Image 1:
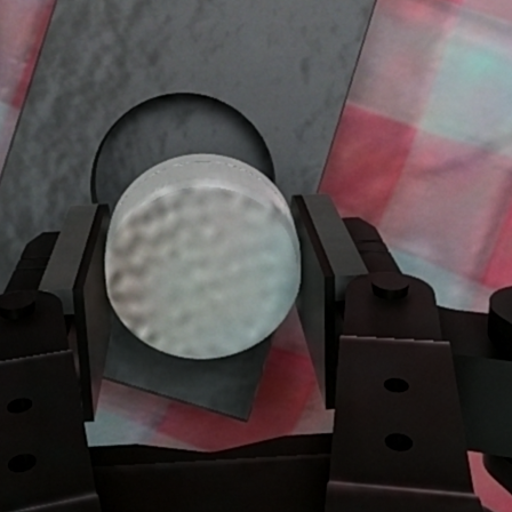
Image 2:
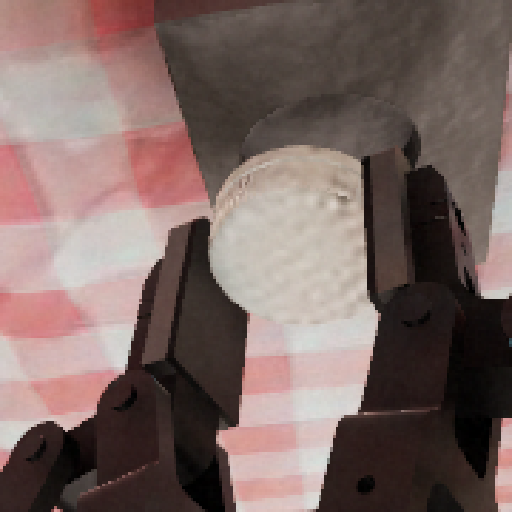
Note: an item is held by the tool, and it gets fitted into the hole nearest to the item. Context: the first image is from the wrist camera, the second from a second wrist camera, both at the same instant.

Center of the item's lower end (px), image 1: [202, 241]
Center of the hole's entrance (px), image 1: [183, 185]
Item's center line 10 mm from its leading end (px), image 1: [203, 265]
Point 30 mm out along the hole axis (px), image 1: [177, 201]
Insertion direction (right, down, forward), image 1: [-0.01, 0.01, 1.00]
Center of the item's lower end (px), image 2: [305, 218]
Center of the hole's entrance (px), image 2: [330, 157]
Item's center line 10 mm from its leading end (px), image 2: [303, 253]
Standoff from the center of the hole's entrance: 20.1 mm
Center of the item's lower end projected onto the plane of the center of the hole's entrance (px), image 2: [295, 141]
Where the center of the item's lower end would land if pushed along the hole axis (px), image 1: [203, 225]

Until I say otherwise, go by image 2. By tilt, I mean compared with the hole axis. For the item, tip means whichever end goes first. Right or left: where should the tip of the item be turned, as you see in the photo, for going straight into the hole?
left

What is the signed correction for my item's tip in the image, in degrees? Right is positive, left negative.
-6°

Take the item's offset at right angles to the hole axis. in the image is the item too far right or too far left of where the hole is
too far left

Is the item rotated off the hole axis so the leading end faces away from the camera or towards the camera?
Away

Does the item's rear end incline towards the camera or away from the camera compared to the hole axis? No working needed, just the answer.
Towards

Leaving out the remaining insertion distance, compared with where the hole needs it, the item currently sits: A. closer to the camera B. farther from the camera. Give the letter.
A

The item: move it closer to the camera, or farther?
Farther
